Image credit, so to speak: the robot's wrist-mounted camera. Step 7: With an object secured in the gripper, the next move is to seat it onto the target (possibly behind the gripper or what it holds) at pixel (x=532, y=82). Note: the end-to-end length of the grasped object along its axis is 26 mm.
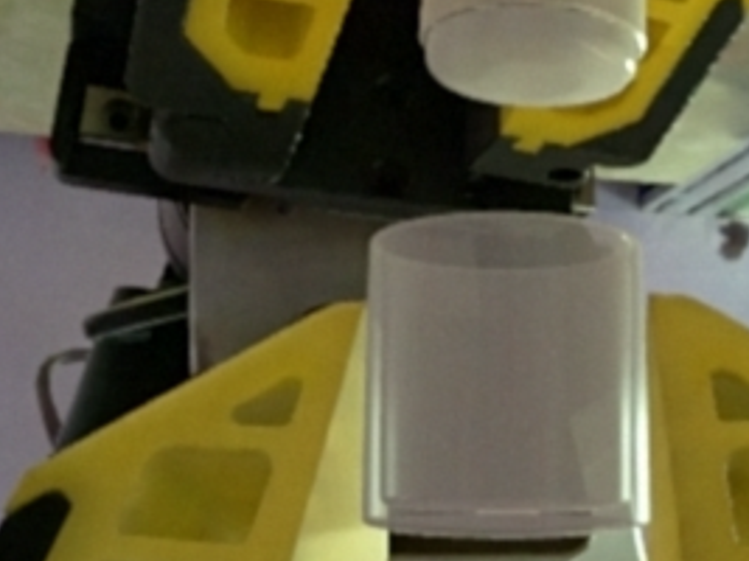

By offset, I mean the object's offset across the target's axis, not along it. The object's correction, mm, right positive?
2.1 mm
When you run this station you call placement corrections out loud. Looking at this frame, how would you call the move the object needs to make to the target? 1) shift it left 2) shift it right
2
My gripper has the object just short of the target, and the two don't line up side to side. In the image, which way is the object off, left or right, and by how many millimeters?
Left, 2.1 mm
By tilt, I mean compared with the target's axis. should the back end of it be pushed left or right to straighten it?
left
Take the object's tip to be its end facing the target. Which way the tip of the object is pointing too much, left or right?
It points too much to the left.
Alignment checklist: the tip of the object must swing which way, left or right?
right
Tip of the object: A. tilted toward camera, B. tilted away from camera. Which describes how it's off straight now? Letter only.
B
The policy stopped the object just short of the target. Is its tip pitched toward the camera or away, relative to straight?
Its tip is pitched away from the camera.
